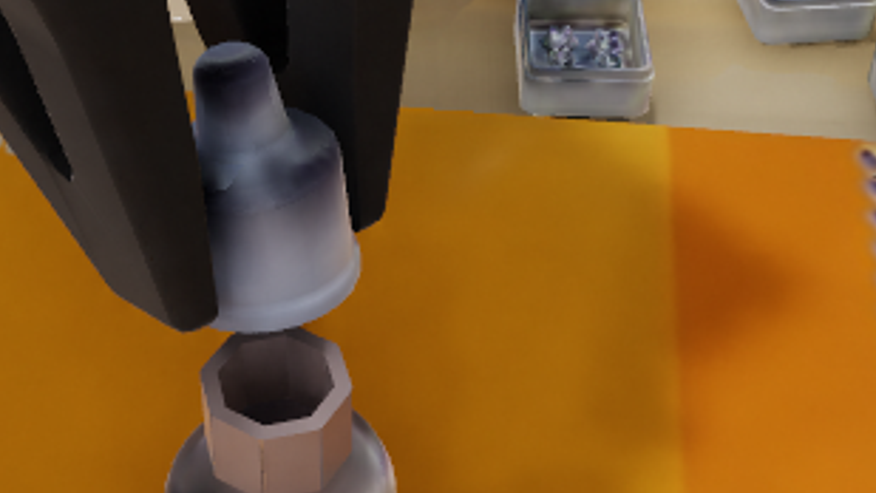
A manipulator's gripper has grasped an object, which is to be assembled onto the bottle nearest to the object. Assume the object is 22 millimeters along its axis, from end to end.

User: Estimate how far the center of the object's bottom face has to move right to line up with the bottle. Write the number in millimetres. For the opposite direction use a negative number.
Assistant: 0.5

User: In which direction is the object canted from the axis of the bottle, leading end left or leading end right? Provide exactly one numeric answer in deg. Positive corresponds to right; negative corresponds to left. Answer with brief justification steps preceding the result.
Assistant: Leading end at (265, 275)
20 mm back along its center line: (230, 76)
If it were straight, that would be at (257, 98)
The difference has a component of 25.6 px left
At about 12.62 px/mm, that's 25.6 / 12.62 = 2.0 mm
Its tail end leans asin(2.0 / 20) = 6° that way, so its leading end points right
Answer: 6

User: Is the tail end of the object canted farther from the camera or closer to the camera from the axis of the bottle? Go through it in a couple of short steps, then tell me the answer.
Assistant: If it were straight, the object would be seen about 44° from end-on
It's seen about 54° from end-on
Its tail end leans 54 - 44 = 10° farther from the camera, so its leading end points closer to the camera
Answer: farther

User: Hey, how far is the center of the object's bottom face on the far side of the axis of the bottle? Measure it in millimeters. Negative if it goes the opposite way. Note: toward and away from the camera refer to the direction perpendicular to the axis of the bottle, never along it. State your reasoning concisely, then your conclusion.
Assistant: Leading end at (265, 275), bottle at (275, 379)
Gap along the axis ≈ 1.7 mm
Pushed straight on, it lands at (265, 289)
Its miss has a component of 90.9 px farther from the camera
Scale that way ≈ 8.66 px/mm
Offset = 90.9 / 8.66 = 10.5 mm
Answer: 10.5
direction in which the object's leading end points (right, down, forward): [0.10, 0.82, 0.56]
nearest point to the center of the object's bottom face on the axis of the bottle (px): (275, 366)
